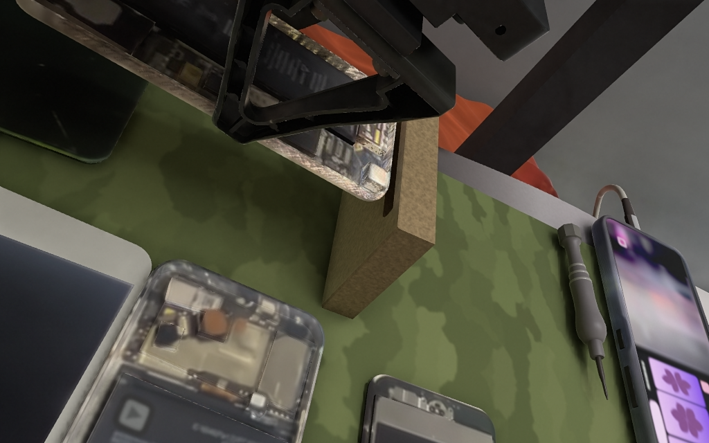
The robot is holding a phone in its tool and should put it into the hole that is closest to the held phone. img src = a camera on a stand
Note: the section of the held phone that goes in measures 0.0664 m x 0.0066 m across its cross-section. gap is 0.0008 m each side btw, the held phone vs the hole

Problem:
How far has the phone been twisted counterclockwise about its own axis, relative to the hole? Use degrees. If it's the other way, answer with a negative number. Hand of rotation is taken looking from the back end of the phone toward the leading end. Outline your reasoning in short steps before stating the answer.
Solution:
Across its leading end, its midline runs from [386, 153] to [395, 145]
Matched to the hole, that would run from [386, 153] to [395, 145]
So it's rolled about 0°
Answer: 0
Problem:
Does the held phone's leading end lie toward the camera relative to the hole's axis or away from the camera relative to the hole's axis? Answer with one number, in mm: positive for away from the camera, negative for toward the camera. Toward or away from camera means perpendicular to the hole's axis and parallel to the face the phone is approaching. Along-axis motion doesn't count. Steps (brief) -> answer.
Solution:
Leading end at [390, 149], hole at [393, 154]
Gap along the axis ≈ 2.4 mm
Pushed straight in, it lands at [395, 152]
Its miss has a component of 0.7 px toward the camera
Scale that way ≈ 0.7 px/mm
Offset = 0.7 / 0.7 = 1.0 mm
Answer: -1.0
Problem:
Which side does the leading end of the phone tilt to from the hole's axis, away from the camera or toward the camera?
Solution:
away
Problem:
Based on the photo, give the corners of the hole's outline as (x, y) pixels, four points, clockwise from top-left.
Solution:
[403, 98], [392, 208], [382, 220], [394, 110]
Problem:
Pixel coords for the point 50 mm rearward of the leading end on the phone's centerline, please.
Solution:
[286, 86]
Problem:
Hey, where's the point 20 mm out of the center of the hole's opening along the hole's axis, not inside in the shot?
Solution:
[351, 134]
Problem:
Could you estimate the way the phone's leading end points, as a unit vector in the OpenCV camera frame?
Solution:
[0.82, 0.44, 0.36]
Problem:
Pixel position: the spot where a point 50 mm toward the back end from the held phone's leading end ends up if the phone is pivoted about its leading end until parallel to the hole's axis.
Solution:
[280, 96]
